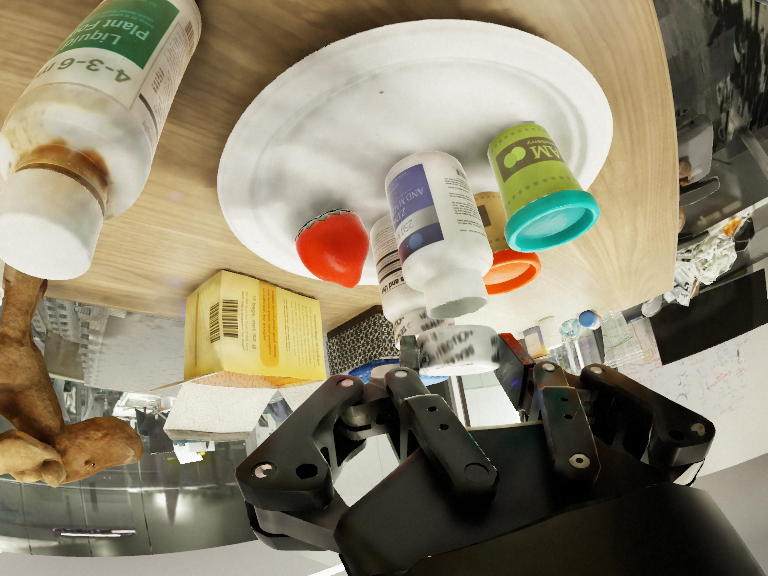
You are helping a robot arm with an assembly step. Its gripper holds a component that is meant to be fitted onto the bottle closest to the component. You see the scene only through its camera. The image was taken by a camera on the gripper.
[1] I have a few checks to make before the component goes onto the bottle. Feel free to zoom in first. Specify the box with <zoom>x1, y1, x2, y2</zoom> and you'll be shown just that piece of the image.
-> <zoom>370, 260, 530, 420</zoom>
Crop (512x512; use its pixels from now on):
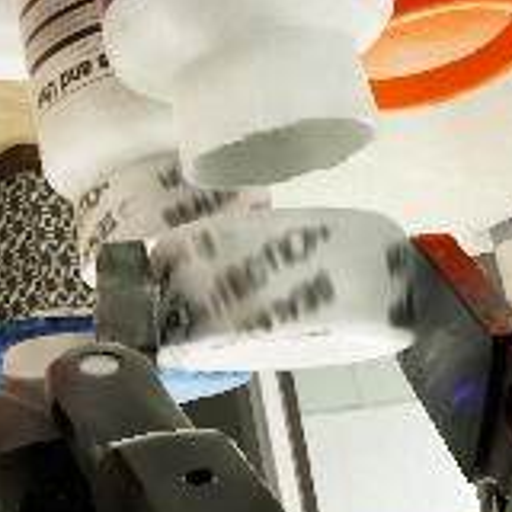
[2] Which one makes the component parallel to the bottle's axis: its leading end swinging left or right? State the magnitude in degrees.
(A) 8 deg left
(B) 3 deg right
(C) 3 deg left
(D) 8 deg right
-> A
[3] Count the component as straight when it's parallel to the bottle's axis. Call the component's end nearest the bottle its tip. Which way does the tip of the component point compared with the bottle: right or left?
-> Right
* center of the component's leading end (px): (277, 237)
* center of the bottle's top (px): (283, 156)
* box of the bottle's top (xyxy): [184, 116, 382, 190]
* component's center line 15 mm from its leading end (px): (283, 337)
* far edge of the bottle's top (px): (288, 182)
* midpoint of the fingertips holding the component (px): (273, 291)
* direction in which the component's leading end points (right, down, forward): [-0.01, -0.93, 0.35]
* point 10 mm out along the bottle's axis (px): (298, 219)
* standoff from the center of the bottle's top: 12 mm
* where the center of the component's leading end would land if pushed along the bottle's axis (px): (261, 164)
